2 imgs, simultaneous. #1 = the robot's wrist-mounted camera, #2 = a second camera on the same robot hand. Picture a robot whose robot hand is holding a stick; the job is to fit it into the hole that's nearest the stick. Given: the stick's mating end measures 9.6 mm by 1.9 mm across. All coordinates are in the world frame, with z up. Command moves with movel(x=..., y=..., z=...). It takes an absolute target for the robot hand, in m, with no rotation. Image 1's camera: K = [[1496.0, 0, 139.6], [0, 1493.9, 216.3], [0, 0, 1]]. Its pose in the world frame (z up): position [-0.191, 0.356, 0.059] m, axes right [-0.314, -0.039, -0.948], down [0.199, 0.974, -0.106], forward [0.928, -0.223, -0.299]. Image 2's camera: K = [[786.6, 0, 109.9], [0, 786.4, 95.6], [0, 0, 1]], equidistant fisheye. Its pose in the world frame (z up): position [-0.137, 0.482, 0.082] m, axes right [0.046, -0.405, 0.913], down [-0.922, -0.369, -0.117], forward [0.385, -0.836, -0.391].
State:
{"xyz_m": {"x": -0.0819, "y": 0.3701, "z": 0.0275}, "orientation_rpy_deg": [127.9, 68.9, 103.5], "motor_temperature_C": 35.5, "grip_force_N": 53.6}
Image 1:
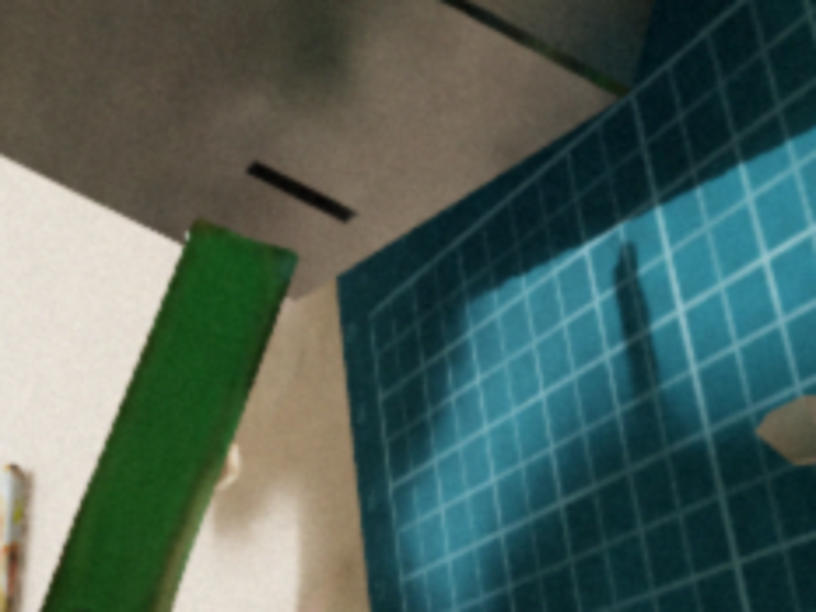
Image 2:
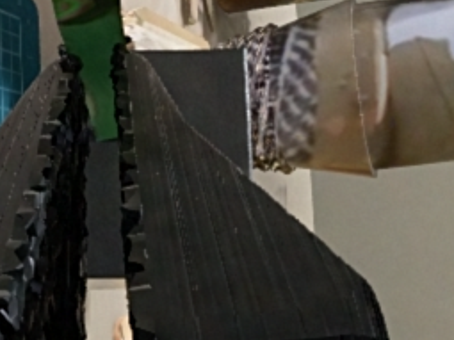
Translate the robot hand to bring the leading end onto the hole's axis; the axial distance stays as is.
movel(x=-0.0808, y=0.3715, z=0.0241)
